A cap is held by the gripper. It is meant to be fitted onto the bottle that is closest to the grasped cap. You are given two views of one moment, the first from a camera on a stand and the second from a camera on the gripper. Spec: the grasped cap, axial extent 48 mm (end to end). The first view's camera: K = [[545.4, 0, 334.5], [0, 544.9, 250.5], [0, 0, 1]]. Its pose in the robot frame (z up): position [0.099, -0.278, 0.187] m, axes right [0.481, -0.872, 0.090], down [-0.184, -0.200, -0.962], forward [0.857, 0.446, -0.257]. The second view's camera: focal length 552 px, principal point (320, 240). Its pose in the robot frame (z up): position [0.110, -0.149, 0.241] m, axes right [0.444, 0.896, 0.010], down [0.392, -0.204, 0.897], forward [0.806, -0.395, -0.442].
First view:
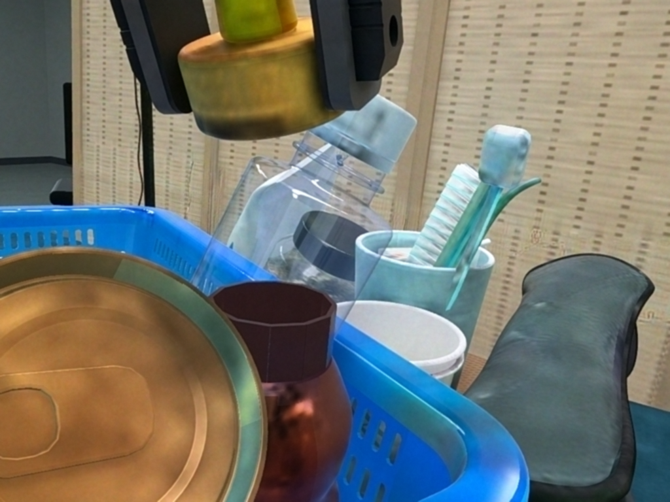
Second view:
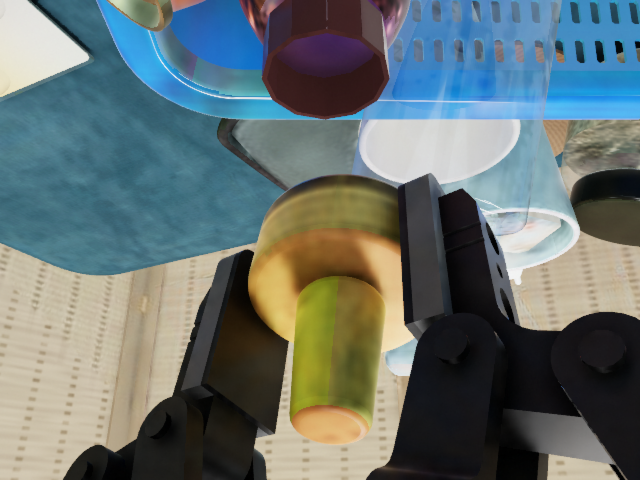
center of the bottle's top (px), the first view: (273, 300)
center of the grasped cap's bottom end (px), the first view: (277, 112)
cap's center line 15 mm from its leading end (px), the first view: (264, 52)
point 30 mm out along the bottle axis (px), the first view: (280, 192)
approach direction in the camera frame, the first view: [-0.09, 0.96, 0.26]
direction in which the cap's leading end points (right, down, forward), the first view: [0.15, 0.84, 0.53]
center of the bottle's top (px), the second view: (325, 79)
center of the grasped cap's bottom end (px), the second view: (347, 240)
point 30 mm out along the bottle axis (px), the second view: (327, 170)
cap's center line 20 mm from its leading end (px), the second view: (341, 305)
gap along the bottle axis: 50 mm
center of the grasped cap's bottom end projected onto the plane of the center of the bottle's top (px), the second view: (341, 79)
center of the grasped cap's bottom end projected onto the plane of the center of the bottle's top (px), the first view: (266, 295)
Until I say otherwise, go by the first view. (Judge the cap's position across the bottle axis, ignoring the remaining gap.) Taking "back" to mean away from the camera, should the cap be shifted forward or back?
forward
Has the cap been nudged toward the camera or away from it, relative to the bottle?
Away from it
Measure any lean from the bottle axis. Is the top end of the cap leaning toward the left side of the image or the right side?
Left side
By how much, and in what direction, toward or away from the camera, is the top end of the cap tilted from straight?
16° toward the camera
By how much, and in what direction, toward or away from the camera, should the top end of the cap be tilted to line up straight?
16° away from the camera
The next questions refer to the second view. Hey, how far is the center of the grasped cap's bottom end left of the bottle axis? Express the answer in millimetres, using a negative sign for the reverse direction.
-5
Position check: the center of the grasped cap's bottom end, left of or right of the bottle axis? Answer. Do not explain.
right
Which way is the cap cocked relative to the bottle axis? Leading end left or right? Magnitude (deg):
5° right
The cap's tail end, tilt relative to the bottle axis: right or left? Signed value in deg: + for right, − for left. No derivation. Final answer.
-5
